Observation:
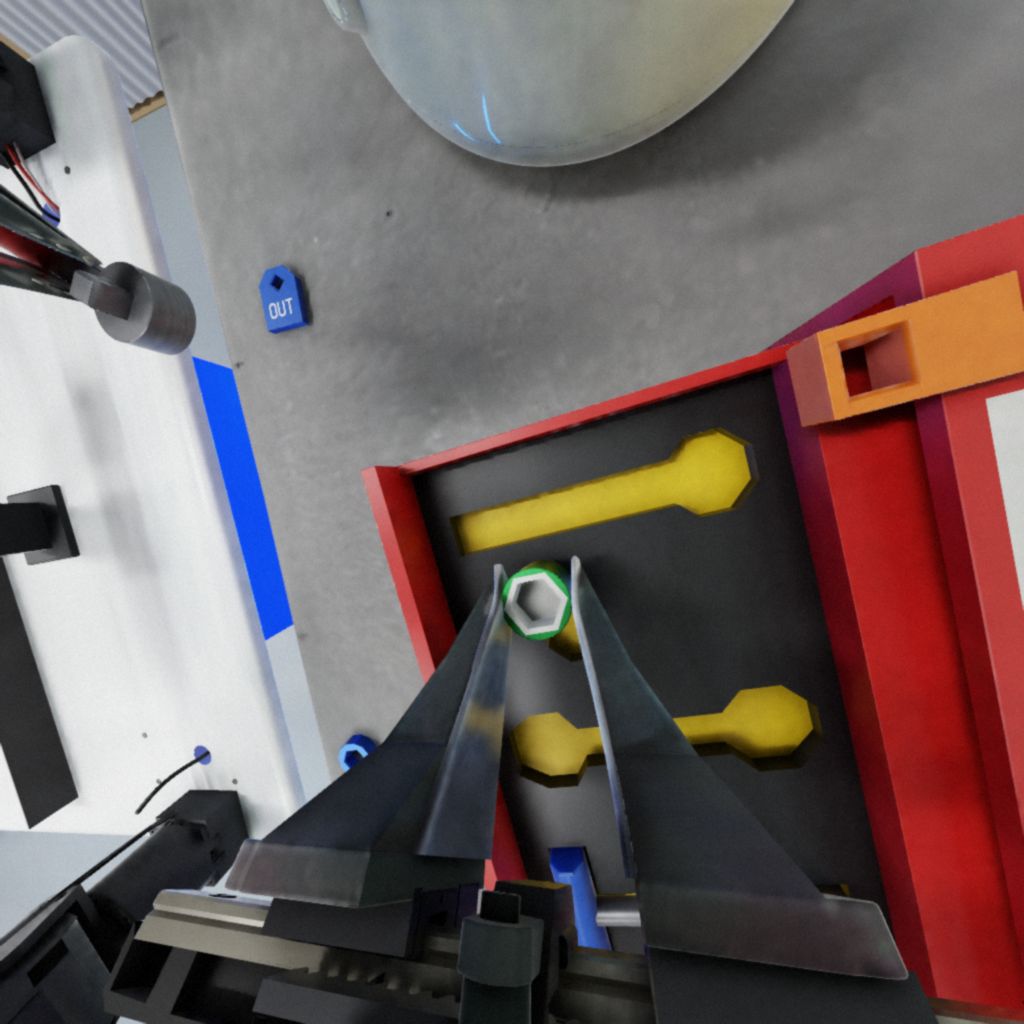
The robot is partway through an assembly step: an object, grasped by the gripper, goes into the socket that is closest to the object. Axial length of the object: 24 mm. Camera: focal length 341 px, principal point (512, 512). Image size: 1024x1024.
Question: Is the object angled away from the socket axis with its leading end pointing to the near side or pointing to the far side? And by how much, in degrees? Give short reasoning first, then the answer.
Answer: Leading end at (544, 589)
20 mm back along its center line: (537, 601)
If it were straight, that would be at (539, 610)
The difference has a component of 9.0 px to the near side
At about 3.02 px/mm, that's 9.0 / 3.02 = 3.0 mm
Its tail end leans asin(3.0 / 20) = 9° that way, so its leading end points to the far side
Final answer: Far side, 9°
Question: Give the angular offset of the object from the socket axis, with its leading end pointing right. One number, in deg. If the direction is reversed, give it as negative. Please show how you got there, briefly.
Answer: Leading end at (544, 589)
20 mm back along its center line: (537, 601)
If it were straight, that would be at (539, 610)
The difference has a component of 3.1 px left
At about 3.18 px/mm, that's 3.1 / 3.18 = 1.0 mm
Its tail end leans asin(1.0 / 20) = 3° that way, so its leading end points right
Final answer: 3
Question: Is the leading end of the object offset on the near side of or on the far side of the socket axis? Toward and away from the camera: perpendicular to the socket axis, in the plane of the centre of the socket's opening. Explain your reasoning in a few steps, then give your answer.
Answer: Leading end at (544, 589), socket at (575, 630)
Gap along the axis ≈ 3.6 mm
Pushed straight in, it lands at (545, 586)
Its miss has a component of 38.3 px to the near side
Scale that way ≈ 2.49 px/mm
Offset = 38.3 / 2.49 = 15.4 mm
Final answer: Near side
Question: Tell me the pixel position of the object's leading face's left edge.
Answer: (516, 584)
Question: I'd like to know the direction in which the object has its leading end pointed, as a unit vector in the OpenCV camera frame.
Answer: [0.22, 0.04, 0.98]
